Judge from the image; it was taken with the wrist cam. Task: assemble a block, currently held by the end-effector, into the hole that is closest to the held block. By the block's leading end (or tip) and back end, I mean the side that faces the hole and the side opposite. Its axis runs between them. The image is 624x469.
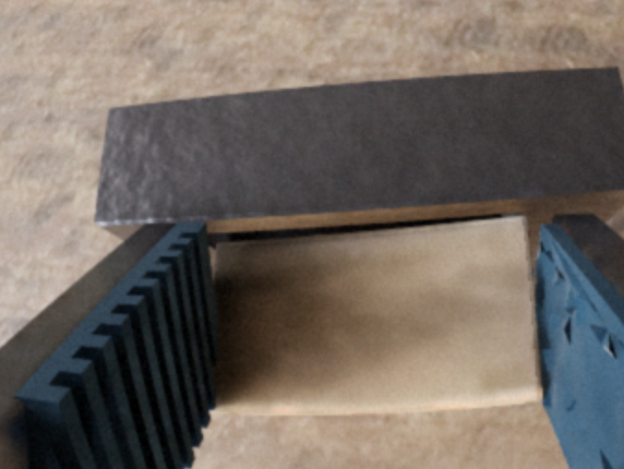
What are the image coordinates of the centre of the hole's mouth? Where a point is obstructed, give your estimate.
(361, 241)
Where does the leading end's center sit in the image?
(373, 243)
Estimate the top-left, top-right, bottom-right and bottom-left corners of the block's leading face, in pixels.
(214, 241), (527, 211), (521, 241), (253, 265)
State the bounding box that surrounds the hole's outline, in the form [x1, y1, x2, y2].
[194, 211, 525, 261]
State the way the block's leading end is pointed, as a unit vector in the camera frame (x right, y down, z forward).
[-0.04, -0.92, 0.39]
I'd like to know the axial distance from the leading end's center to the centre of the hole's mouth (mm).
1 mm
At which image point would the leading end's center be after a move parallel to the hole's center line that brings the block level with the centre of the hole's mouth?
(373, 235)
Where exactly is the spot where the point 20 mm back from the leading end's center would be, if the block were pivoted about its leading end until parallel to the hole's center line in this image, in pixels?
(381, 381)
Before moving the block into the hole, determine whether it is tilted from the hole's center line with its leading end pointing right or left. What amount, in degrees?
right, 1 degree
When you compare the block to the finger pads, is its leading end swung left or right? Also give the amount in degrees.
left, 1 degree
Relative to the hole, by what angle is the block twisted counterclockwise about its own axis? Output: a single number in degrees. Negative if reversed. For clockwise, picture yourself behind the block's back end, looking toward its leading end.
7
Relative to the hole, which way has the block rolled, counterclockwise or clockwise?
counterclockwise
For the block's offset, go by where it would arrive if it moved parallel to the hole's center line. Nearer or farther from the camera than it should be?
nearer
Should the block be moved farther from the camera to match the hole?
Yes
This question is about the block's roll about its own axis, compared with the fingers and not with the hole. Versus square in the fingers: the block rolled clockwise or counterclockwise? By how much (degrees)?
counterclockwise, 10 degrees
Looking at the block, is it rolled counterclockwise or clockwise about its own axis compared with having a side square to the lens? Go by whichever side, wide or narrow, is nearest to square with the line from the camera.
counterclockwise
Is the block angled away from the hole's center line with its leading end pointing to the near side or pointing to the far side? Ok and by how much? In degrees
far side, 1 degree
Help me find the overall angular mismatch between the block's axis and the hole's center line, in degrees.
1 degree
